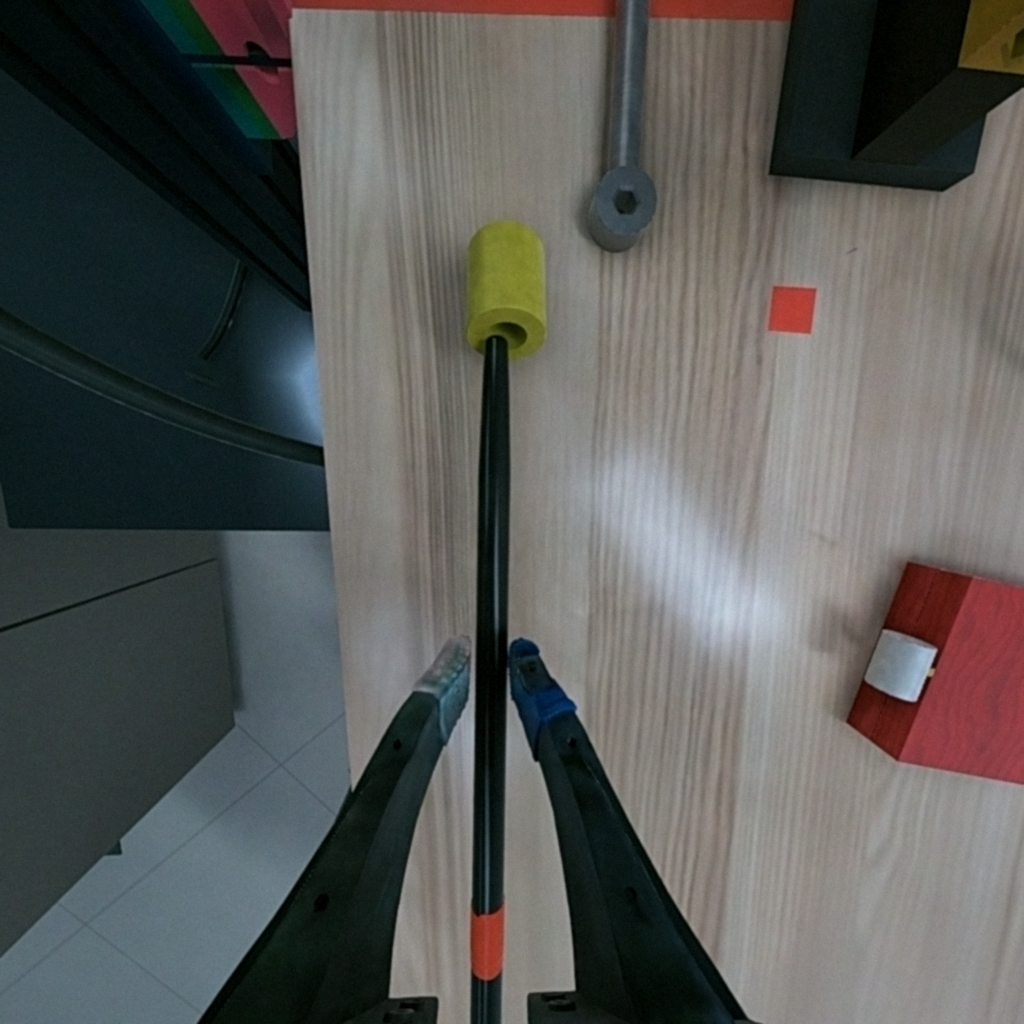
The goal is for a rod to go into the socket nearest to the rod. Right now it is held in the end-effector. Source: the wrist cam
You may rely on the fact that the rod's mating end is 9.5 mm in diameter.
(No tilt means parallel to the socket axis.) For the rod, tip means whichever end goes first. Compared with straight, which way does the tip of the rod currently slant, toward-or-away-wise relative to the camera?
Toward the camera
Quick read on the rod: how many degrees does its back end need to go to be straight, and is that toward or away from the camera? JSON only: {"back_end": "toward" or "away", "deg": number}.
{"back_end": "toward", "deg": 11.8}
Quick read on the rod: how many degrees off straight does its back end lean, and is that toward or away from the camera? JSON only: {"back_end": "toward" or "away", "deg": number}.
{"back_end": "away", "deg": 11.8}
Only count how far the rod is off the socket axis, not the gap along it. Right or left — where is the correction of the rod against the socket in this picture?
Right
